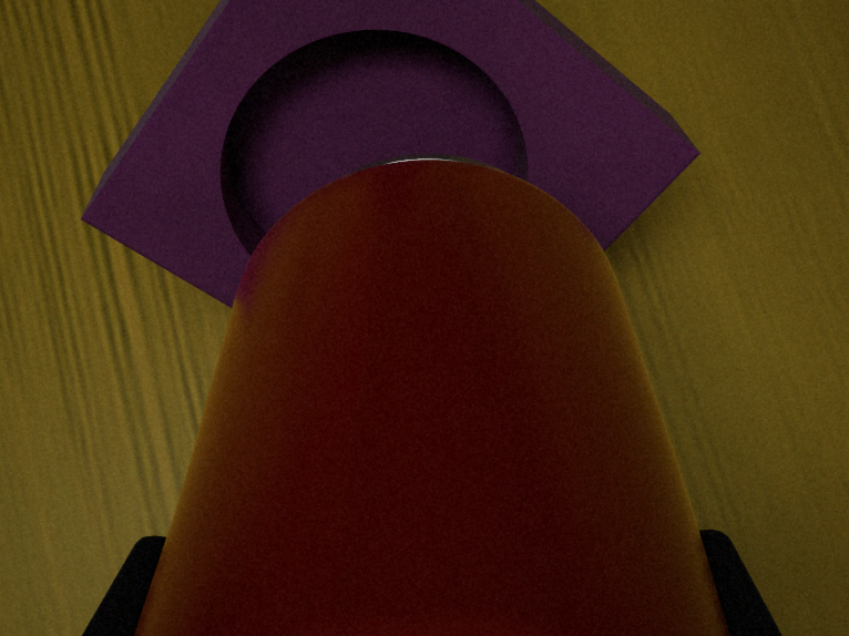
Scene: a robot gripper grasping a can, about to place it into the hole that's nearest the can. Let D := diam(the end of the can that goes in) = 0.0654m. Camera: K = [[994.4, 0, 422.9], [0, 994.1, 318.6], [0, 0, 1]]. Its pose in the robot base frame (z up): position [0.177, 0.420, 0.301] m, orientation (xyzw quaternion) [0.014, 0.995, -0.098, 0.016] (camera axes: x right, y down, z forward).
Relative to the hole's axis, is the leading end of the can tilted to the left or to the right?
Right
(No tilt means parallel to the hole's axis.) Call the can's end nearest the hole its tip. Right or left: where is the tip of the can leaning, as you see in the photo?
right
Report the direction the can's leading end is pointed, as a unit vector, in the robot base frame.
[0.01, -0.70, -0.72]
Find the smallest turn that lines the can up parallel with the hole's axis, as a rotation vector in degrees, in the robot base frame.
[0, -3, 3]
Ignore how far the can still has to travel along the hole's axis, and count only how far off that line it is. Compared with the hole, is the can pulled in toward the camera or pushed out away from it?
Pushed out
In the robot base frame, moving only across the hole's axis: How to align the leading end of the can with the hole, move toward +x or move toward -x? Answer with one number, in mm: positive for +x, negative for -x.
8
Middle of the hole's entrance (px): (375, 182)
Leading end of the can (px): (427, 287)
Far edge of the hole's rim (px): (390, 311)
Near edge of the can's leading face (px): (414, 150)
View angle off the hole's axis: 25°
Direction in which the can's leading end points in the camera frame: [0.00, -0.54, 0.84]
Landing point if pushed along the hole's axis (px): (413, 189)
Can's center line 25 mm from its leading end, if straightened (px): (438, 365)
